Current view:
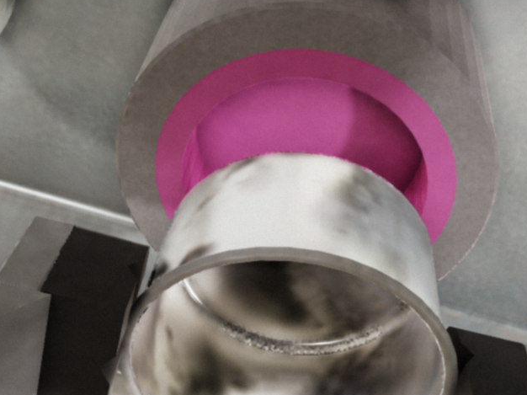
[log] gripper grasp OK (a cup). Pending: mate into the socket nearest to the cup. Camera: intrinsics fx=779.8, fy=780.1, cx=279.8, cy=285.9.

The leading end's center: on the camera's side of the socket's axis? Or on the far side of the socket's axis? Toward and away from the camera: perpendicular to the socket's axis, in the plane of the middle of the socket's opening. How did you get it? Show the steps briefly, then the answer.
Leading end at (298, 257), socket at (302, 188)
Gap along the axis ≈ 21.2 mm
Pushed straight in, it lands at (308, 173)
Its miss has a component of 15.9 px towards the camera
Scale that way ≈ 4.8 px/mm
Offset = 15.9 / 4.8 = 3.3 mm
Answer: camera's side
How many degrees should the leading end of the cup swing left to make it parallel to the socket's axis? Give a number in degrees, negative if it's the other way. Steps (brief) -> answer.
Leading end at (298, 257)
20 mm back along its center line: (287, 357)
If it were straight, that would be at (285, 358)
The difference has a component of 1.6 px right
At about 7.69 px/mm, that's 1.6 / 7.69 = 0.2 mm
Its tail end leans asin(0.2 / 20) = 1° that way, so its leading end points left
Answer: -1
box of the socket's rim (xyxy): [181, 78, 427, 278]
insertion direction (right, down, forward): [0.10, -0.69, 0.72]
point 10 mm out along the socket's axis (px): (297, 225)
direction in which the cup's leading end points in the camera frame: [0.09, -0.68, 0.73]
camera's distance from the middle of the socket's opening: 13.4 cm
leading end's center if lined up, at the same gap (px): (291, 272)
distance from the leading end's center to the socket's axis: 3.4 mm
